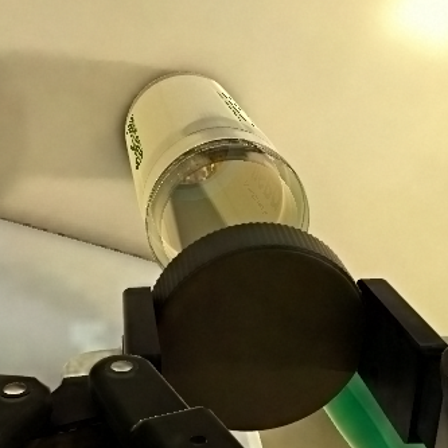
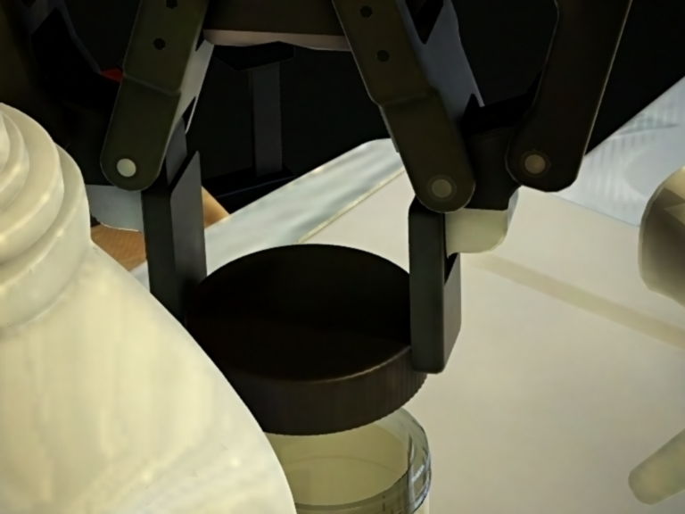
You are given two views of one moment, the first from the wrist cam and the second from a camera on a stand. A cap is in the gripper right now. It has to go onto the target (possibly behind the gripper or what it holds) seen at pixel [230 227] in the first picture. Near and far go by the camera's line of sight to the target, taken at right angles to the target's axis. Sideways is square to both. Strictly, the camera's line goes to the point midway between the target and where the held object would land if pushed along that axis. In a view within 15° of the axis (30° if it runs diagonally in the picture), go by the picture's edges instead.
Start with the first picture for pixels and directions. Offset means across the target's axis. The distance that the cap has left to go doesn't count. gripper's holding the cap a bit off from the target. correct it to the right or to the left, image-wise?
to the right

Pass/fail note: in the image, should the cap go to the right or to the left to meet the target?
To the right

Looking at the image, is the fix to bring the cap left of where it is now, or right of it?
The fix is to bring it right.

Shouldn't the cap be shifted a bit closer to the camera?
Yes
